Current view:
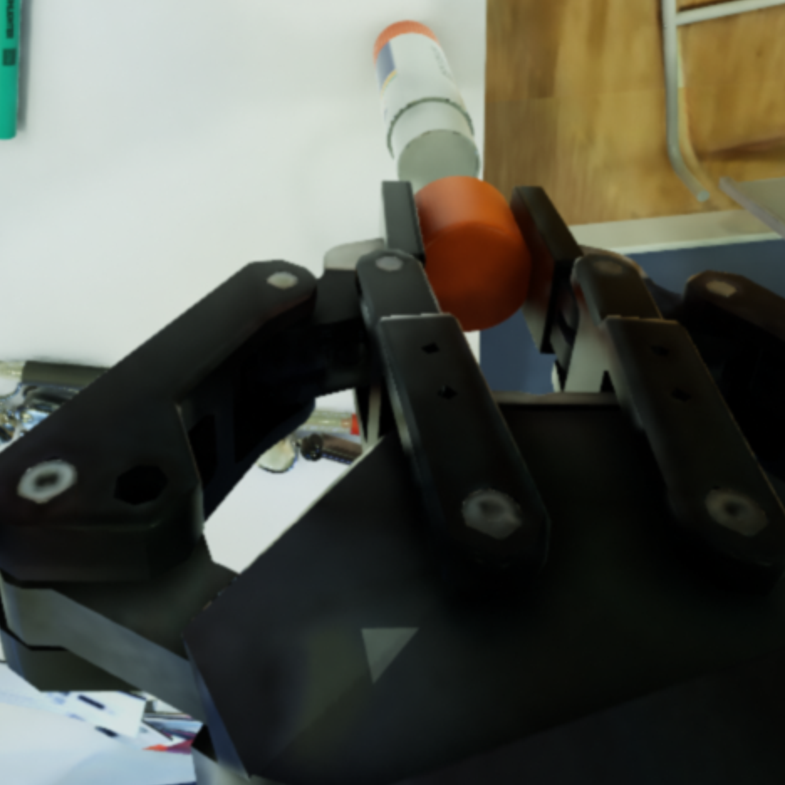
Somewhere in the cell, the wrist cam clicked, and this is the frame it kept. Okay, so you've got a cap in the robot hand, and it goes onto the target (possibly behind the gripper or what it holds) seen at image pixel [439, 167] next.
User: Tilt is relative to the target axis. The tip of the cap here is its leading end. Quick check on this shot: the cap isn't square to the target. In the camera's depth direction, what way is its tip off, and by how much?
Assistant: Away from the camera, 7°
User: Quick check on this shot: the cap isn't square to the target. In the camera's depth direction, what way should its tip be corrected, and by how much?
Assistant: Toward the camera, 7°
